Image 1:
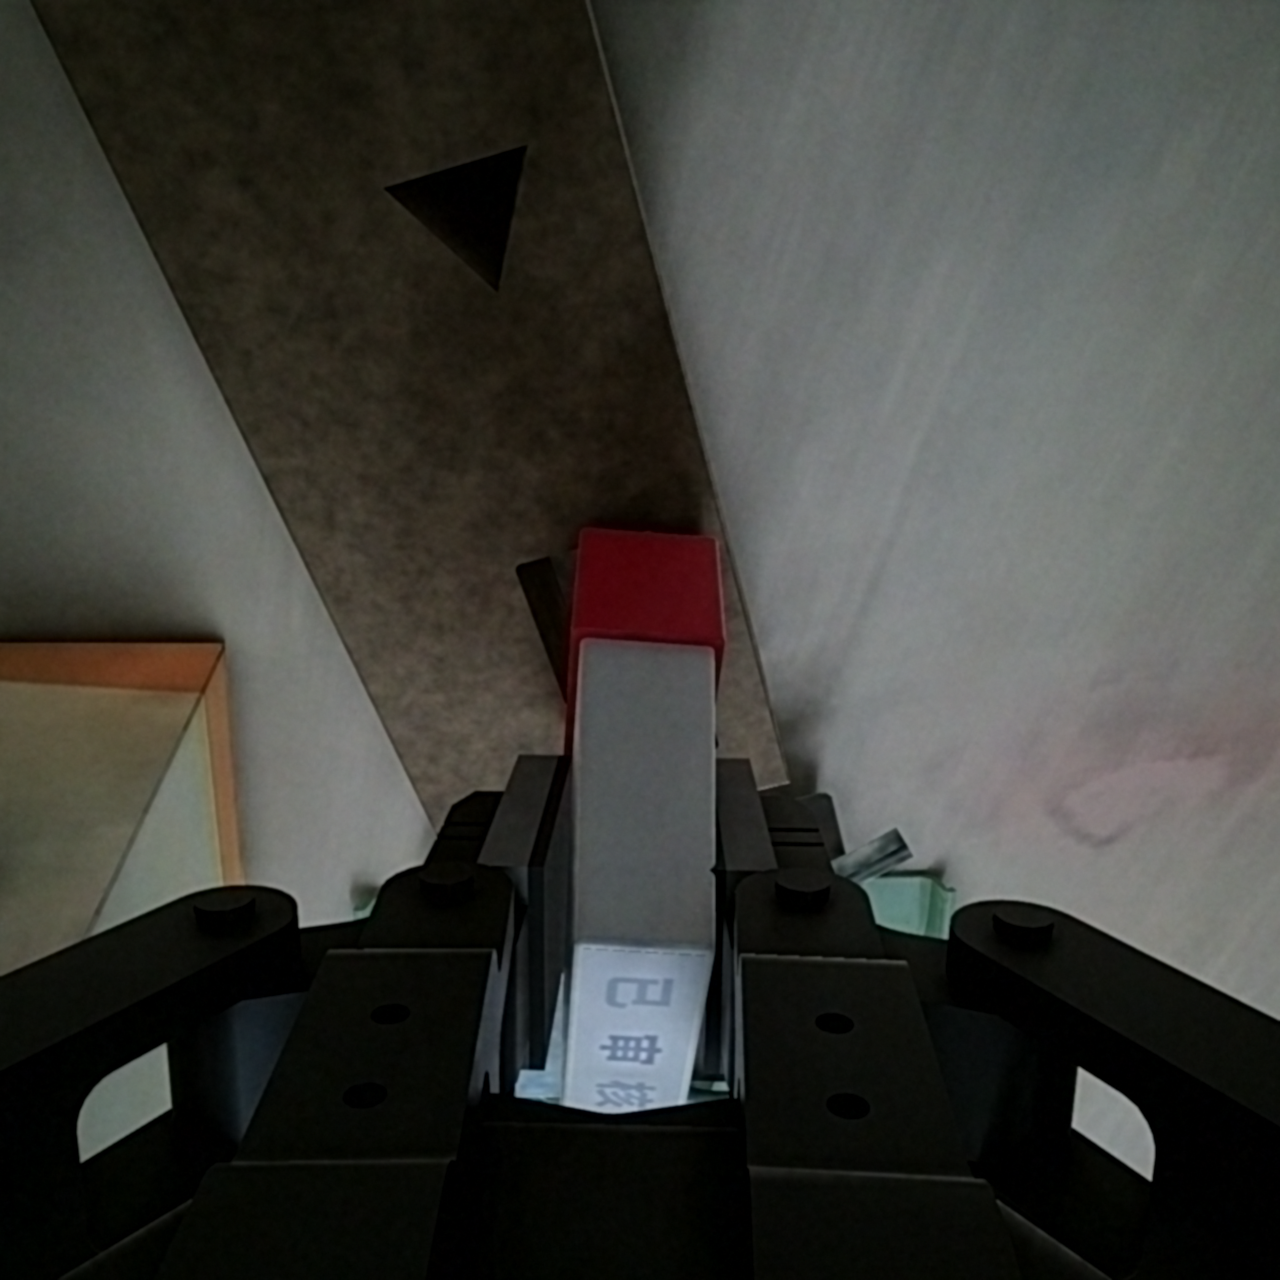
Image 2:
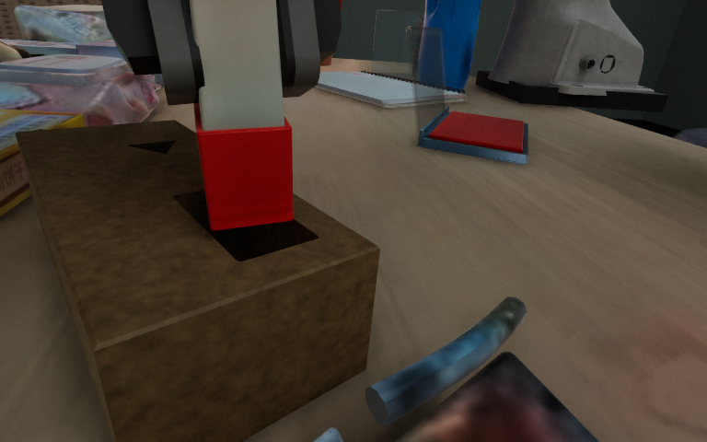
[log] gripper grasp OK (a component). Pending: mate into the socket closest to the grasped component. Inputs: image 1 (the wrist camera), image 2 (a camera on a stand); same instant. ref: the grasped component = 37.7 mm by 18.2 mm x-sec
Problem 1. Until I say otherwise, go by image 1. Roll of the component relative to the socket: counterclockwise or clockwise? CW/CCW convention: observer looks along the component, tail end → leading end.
Clockwise

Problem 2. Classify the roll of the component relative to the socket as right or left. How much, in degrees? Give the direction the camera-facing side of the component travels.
19.8° right

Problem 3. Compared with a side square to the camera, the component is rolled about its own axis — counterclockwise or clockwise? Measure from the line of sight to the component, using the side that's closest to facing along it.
Clockwise

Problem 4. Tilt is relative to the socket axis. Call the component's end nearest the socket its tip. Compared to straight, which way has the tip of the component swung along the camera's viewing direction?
Toward the camera

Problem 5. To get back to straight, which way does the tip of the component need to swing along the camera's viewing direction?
Away from the camera

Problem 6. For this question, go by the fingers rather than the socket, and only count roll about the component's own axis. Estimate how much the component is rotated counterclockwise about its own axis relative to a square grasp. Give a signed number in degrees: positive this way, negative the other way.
-4.5

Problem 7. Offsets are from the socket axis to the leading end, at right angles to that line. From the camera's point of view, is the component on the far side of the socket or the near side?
The near side

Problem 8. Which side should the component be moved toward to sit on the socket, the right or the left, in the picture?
left

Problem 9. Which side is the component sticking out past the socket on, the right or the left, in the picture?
right
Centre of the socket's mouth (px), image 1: (622, 662)
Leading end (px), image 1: (637, 643)
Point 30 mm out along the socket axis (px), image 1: (631, 796)
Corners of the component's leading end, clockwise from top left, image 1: (580, 526), (718, 536), (687, 746), (567, 738)
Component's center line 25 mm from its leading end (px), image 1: (635, 768)
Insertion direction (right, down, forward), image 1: [-0.05, -0.54, 0.84]
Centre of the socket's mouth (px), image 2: (240, 215)
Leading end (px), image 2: (243, 188)
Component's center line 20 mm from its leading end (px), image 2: (236, 110)
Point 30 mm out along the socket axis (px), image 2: (234, 89)
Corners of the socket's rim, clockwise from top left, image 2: (171, 195), (242, 183), (320, 237), (238, 262)
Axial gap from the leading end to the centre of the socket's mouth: 4.6 mm
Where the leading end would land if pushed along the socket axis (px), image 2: (244, 204)
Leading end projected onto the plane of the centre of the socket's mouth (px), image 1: (636, 626)

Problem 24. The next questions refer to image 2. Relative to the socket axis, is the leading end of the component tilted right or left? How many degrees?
2.4° right

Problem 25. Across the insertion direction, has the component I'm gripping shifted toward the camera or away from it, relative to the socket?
It has shifted away from the camera.

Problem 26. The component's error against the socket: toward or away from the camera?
Away
